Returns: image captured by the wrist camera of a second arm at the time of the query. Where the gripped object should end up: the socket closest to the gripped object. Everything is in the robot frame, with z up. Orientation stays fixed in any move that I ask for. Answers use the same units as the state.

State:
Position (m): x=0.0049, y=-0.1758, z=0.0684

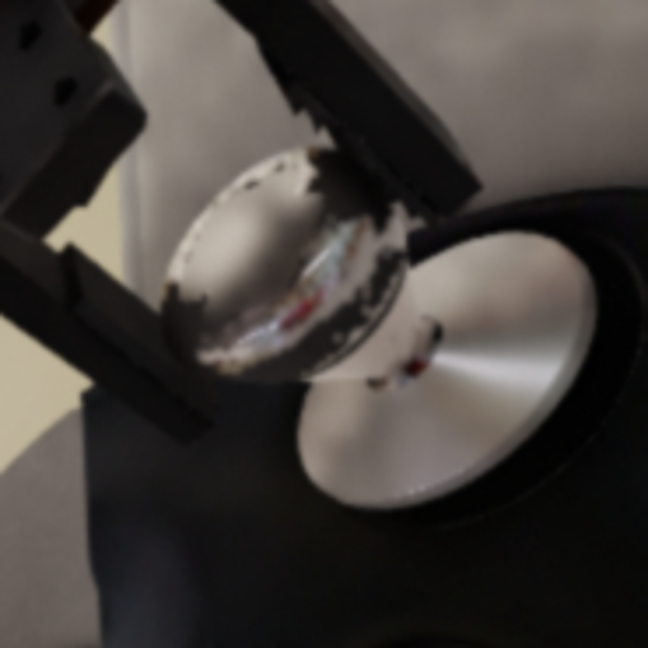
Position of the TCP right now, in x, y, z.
x=0.0049, y=-0.1758, z=0.0684
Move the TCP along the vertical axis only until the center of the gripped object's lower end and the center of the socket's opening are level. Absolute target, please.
x=0.0049, y=-0.1758, z=0.0594
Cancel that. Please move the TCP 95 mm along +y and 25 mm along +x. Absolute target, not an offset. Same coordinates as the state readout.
x=0.0299, y=-0.0808, z=0.0684
